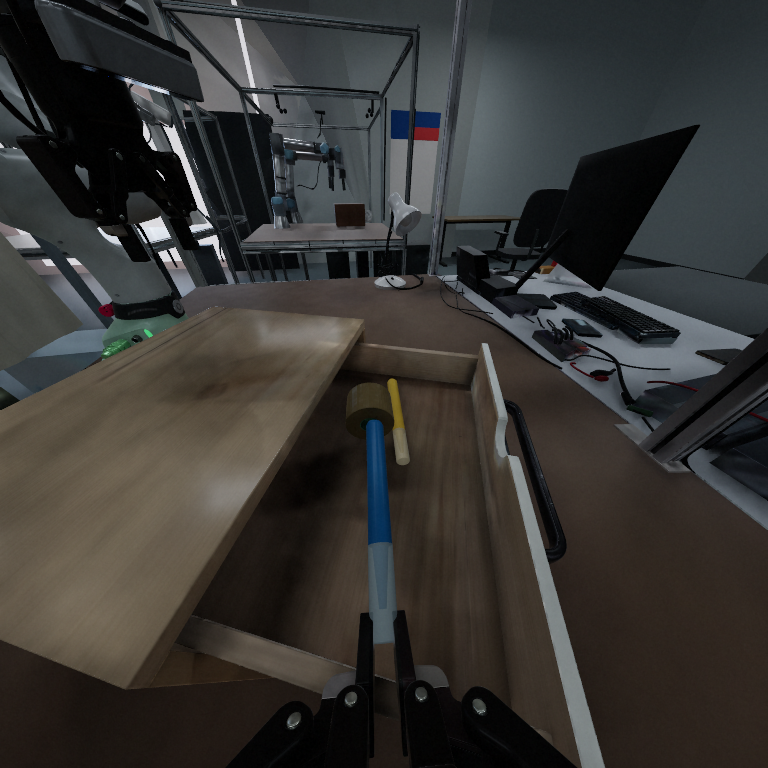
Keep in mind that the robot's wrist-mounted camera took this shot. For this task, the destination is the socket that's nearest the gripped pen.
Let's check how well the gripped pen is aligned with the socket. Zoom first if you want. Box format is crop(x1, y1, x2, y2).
crop(290, 370, 420, 500)
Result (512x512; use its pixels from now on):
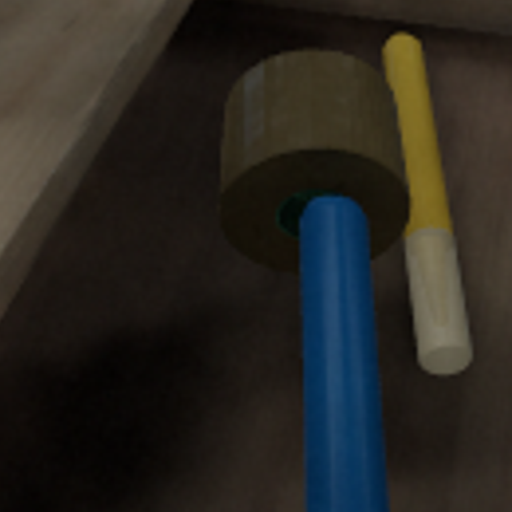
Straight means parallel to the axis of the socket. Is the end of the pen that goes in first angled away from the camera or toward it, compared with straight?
toward
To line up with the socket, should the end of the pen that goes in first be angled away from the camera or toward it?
away
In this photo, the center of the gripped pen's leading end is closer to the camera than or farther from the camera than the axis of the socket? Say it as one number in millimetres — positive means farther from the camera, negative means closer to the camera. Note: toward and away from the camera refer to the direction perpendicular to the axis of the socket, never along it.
-12.2
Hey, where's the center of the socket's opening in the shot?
[315, 215]
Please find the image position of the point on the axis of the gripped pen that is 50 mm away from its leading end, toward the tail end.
[341, 428]
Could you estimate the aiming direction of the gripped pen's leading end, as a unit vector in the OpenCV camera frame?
[-0.06, -0.69, 0.72]
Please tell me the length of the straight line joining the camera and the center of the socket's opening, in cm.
22.6 cm
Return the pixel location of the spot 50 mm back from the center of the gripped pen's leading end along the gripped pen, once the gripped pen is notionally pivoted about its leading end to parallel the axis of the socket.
[345, 417]
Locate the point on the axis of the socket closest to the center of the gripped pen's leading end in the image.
[317, 245]
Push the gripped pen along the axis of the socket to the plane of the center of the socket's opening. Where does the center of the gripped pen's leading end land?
[330, 180]
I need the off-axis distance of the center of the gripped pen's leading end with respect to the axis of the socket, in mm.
12.8 mm
